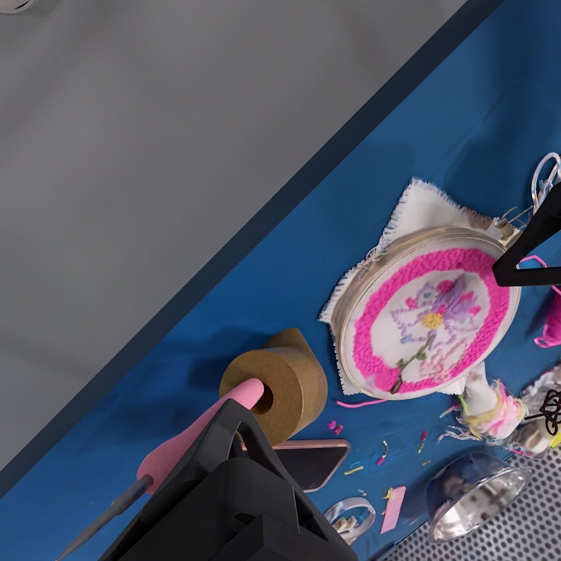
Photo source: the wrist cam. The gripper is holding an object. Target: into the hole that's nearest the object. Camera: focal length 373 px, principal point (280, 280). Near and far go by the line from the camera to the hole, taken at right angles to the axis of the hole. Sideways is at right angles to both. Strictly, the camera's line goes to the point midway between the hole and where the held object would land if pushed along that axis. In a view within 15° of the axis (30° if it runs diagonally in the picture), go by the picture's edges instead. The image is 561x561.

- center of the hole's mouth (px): (258, 397)
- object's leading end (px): (254, 387)
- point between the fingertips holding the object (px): (231, 417)
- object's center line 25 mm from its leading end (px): (238, 401)
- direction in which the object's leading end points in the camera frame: [0.27, -0.02, 0.96]
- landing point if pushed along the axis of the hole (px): (257, 386)
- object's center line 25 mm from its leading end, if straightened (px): (232, 394)
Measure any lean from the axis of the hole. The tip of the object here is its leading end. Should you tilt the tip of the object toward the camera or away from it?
toward
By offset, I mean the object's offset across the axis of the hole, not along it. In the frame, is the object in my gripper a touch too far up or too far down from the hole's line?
up
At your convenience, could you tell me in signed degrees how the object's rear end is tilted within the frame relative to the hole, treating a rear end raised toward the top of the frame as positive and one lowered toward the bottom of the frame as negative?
-10°
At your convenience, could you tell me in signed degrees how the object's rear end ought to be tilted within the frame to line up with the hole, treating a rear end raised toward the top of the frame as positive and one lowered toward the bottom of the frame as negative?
+10°
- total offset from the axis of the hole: 6 mm
